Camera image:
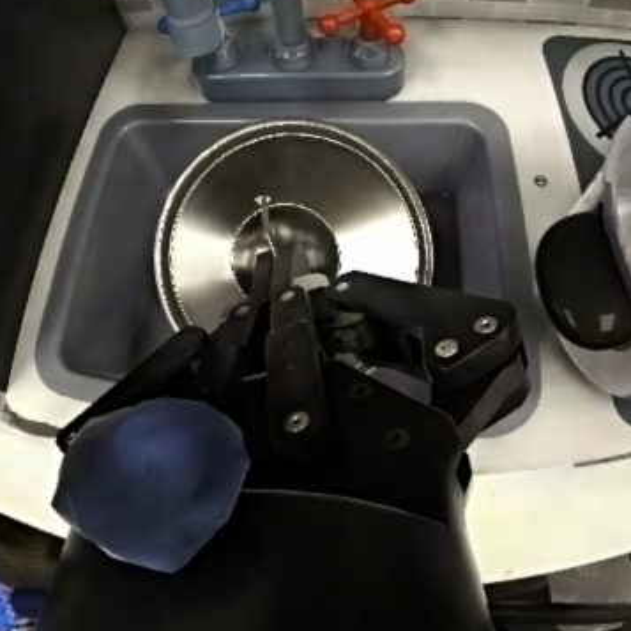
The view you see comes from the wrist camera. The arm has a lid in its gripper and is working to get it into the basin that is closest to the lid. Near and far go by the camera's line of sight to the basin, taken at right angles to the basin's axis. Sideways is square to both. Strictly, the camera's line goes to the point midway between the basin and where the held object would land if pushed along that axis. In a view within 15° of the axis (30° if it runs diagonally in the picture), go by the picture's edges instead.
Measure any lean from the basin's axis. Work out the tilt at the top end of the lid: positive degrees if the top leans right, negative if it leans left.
-11°
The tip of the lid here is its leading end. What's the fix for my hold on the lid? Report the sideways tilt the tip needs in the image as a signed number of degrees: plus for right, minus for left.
-11°
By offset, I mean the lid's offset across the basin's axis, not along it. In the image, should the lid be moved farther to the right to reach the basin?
No
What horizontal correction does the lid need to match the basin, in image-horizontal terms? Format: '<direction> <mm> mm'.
left 3.0 mm
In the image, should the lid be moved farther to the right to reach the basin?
No
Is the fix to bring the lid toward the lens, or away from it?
Away from the lens, 22.8 mm.
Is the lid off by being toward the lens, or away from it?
Toward the lens, 22.8 mm.
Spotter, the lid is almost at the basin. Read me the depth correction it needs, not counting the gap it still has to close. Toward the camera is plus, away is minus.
-22.8 mm
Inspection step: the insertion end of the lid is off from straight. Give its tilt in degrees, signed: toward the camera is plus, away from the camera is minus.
-19°
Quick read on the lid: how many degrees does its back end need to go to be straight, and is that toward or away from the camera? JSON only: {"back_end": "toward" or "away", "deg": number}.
{"back_end": "away", "deg": 19}
